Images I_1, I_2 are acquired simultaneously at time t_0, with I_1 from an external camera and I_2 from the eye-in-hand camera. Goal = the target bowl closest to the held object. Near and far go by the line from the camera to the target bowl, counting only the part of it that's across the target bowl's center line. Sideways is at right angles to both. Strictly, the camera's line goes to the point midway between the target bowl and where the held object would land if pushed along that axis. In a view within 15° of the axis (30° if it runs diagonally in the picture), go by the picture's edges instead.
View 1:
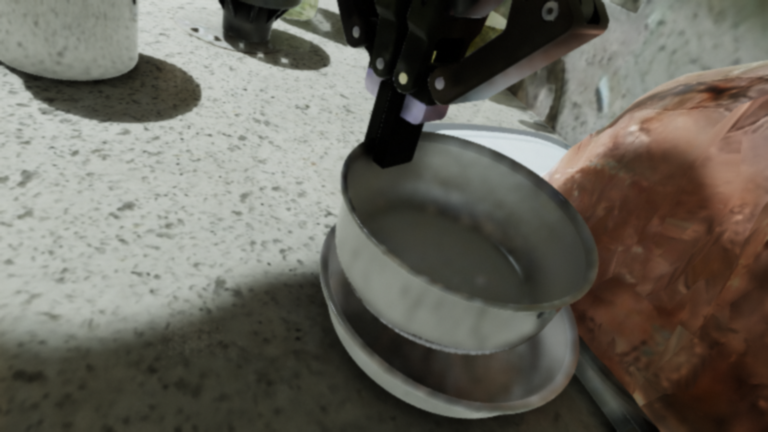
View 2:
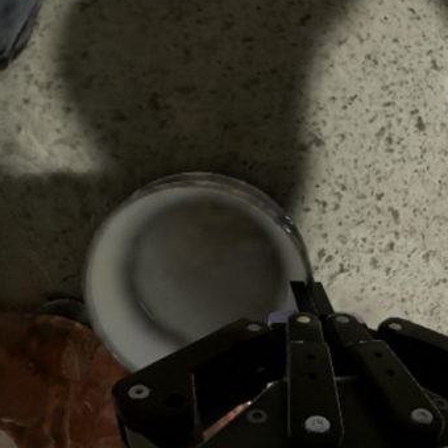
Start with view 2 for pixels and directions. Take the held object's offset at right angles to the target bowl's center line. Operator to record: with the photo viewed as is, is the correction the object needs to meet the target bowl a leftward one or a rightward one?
Leftward
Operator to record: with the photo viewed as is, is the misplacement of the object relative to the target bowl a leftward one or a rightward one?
Rightward
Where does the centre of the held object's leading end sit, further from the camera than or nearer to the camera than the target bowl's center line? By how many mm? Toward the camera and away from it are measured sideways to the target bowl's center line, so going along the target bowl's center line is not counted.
Nearer, 12.7 mm
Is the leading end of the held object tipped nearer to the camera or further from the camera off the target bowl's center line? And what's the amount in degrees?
Further, 2°
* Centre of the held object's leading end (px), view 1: (437, 270)
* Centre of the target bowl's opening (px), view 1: (453, 282)
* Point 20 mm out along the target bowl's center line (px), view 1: (469, 253)
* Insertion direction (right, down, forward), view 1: [-0.29, 0.75, 0.59]
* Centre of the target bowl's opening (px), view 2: (199, 285)
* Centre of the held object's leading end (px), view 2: (206, 273)
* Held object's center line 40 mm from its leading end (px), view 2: (193, 303)
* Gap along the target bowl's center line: 8.4 mm
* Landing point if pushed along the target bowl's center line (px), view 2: (208, 268)
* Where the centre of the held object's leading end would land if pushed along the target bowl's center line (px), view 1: (431, 282)
